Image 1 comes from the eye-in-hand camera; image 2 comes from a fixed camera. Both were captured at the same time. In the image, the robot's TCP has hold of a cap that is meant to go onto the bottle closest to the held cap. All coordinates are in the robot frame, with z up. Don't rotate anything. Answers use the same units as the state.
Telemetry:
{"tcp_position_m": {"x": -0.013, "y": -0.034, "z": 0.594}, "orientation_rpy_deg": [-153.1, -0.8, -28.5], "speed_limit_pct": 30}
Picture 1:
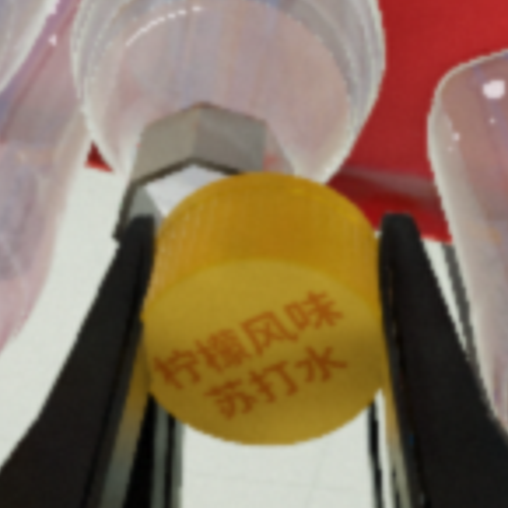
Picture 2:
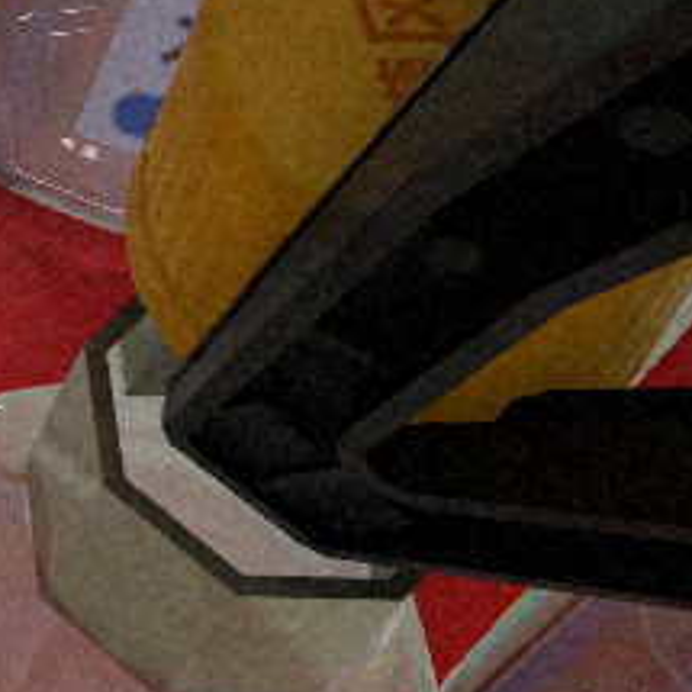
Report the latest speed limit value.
30%
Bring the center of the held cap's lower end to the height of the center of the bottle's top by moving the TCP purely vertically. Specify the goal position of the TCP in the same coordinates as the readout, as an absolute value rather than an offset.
{"x": -0.013, "y": -0.034, "z": 0.587}
